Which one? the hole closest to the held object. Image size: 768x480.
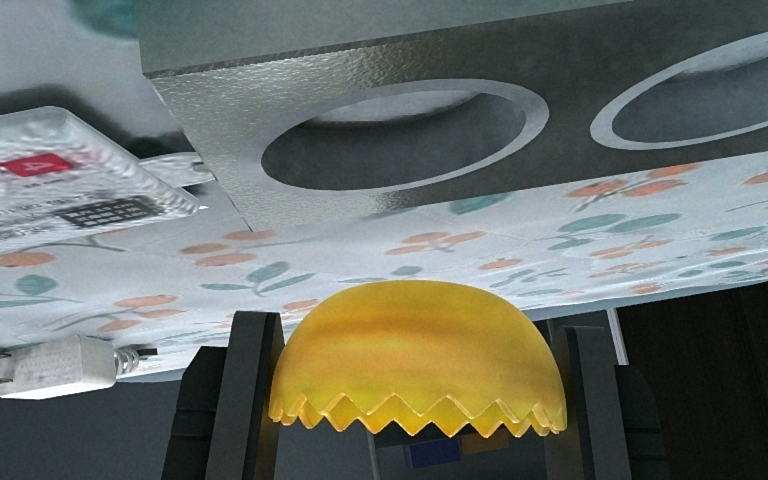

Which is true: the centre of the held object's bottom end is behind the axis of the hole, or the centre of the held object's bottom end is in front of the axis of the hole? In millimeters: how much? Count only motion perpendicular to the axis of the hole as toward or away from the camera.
in front, 2 mm

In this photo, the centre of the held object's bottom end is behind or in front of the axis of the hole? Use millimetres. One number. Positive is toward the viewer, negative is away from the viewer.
2

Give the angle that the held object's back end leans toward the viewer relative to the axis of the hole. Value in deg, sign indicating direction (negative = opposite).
5.6

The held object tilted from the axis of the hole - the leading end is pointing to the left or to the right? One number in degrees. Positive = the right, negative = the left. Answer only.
11.3

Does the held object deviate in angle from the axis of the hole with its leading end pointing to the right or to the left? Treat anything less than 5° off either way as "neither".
right

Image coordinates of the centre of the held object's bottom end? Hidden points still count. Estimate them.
[419, 295]

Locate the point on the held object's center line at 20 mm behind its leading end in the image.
[415, 417]

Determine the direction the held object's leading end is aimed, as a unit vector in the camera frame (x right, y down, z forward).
[0.04, -0.95, 0.30]

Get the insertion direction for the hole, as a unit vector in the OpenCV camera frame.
[-0.16, -0.96, 0.22]

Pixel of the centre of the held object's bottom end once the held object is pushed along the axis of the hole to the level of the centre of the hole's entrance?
[392, 144]

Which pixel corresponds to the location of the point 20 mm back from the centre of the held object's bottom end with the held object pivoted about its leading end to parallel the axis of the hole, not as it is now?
[440, 416]

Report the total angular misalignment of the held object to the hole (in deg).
12.6°
